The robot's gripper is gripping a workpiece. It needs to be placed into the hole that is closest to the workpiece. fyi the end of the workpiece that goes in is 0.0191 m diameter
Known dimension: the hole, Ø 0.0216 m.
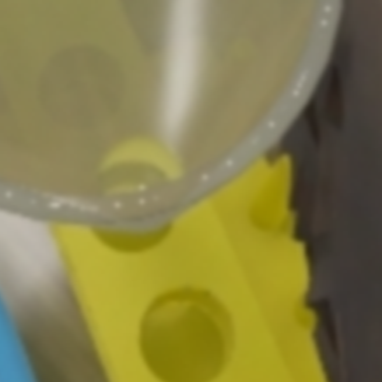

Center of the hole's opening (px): [131, 205]
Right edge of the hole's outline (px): [178, 206]
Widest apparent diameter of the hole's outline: 94 px
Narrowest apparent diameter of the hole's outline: 91 px
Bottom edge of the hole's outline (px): [130, 253]
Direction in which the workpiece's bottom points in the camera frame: [-0.05, 0.29, 0.96]
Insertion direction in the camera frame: [-0.08, 0.46, 0.88]
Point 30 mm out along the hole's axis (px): [133, 174]
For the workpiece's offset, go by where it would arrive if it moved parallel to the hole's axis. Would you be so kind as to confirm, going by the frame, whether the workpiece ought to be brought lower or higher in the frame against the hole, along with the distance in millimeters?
Higher, 2.6 mm
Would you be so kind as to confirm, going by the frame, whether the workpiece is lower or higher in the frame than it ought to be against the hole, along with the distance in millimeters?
Lower, 2.6 mm
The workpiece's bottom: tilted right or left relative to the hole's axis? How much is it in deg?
1° right
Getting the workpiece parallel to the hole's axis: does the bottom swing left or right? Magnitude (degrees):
1° left
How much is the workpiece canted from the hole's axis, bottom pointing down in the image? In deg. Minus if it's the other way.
-11
